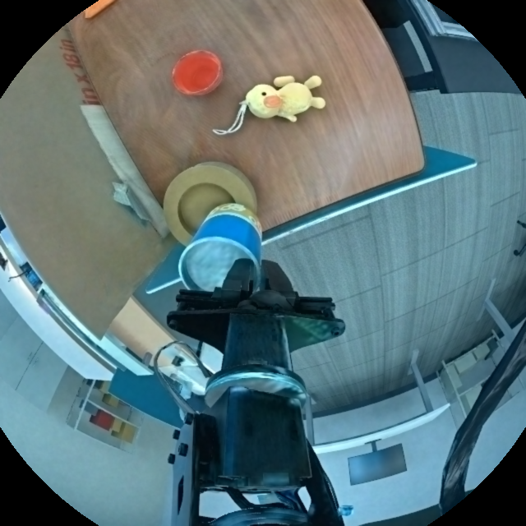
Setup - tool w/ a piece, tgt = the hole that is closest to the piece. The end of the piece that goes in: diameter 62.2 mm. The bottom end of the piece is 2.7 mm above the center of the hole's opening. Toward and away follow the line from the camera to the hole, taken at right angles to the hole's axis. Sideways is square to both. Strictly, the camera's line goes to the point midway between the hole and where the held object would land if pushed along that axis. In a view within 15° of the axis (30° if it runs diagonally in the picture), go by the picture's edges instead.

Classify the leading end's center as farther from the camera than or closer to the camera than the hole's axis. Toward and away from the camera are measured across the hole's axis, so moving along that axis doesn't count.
Farther

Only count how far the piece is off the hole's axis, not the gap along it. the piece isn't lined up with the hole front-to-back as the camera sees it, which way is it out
back, away from the camera

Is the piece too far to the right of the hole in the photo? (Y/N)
Y

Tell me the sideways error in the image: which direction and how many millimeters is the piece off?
Right, 33.1 mm
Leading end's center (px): [232, 230]
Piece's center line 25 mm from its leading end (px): [229, 242]
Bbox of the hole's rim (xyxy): [177, 182, 238, 241]
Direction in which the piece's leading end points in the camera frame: [0.02, -0.56, 0.83]
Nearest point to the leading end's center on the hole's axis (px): [206, 214]
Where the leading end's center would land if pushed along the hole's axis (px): [233, 229]
